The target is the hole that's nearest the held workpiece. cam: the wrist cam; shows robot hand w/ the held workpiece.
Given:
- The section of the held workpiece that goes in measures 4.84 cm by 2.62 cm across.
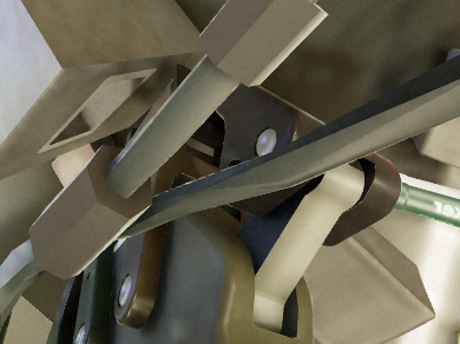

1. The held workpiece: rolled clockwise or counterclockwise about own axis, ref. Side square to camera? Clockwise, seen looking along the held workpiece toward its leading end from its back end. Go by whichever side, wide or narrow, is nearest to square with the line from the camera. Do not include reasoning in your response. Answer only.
Counterclockwise
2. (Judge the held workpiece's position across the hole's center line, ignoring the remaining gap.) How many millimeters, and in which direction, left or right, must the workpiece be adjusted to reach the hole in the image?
27.9 mm, left
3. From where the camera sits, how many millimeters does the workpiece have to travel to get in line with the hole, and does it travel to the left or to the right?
27.9 mm, to the left
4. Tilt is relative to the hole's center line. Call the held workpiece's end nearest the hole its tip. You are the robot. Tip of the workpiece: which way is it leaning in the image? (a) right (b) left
b
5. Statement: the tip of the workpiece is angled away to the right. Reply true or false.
false
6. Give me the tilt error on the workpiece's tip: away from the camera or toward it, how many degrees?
Away from the camera, 3°
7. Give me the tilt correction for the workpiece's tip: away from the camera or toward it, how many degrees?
Toward the camera, 3°
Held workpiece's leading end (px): (159, 105)
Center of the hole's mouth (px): (98, 110)
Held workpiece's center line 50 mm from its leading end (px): (232, 174)
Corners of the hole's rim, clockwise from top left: (105, 84), (147, 75), (92, 129), (47, 146)
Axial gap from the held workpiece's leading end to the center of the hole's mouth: 15.7 mm
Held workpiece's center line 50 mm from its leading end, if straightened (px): (216, 189)
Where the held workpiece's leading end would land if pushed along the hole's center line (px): (143, 82)
